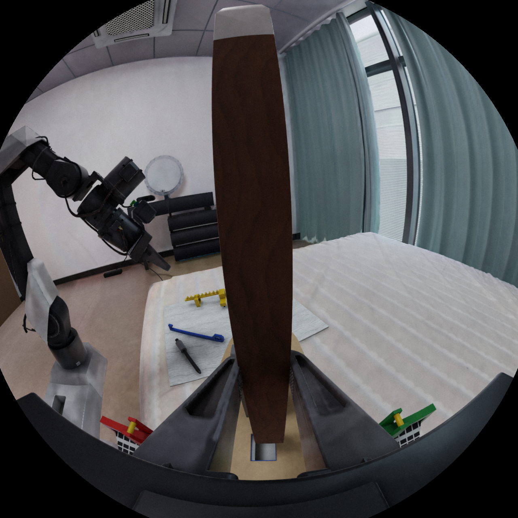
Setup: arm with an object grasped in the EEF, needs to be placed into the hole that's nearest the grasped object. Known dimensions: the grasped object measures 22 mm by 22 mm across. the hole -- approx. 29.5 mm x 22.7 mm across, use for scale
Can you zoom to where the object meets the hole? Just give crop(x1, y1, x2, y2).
crop(210, 390, 310, 490)
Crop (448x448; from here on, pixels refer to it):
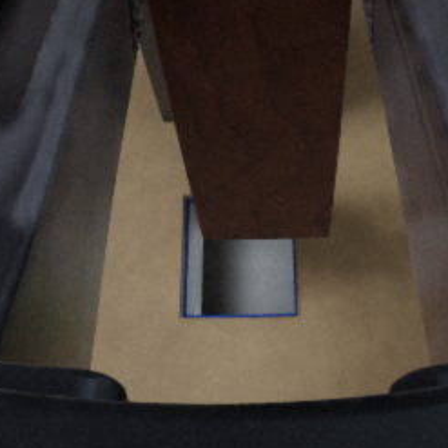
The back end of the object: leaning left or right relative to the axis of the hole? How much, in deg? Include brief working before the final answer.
Lower end at (266,191)
50 mm back along its center line: (259,72)
If it were straight, that would be at (254,95)
The difference has a component of 5.5 px right
At about 7.12 px/mm, that's 5.5 / 7.12 = 0.8 mm
Its back end leans asin(0.8 / 50) = 1° that way, so its lower end points left
Final answer: Right, 1°
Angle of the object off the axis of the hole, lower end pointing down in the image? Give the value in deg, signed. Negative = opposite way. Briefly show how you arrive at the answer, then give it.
Lower end at (266,191)
50 mm back along its center line: (259,72)
If it were straight, that would be at (254,95)
The difference has a component of 23.5 px up in the image
At about 5.86 px/mm, that's 23.5 / 5.86 = 4.0 mm
Its back end leans asin(4.0 / 50) = 5° that way, so its lower end points down in the image
Final answer: 5
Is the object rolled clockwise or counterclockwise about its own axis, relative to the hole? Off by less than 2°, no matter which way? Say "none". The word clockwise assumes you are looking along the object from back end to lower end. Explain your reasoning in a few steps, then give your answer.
Across its lower end, its midline runs from (207,191) to (325,189)
Matched to the hole, that would run from (207,192) to (325,188)
So it's rolled about 1° clockwise
Final answer: none
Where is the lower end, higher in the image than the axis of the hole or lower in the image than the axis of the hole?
Higher
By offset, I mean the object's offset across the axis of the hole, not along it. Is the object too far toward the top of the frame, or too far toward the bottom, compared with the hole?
Too far toward the top
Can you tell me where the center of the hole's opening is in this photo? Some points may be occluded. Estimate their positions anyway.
(239,255)
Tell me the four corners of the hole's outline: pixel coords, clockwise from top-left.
(184,195), (294,193), (299,316), (180,318)
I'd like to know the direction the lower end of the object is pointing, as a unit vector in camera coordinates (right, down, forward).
[0.06, 0.96, 0.29]
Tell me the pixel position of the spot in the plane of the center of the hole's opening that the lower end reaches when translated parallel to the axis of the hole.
(272,236)
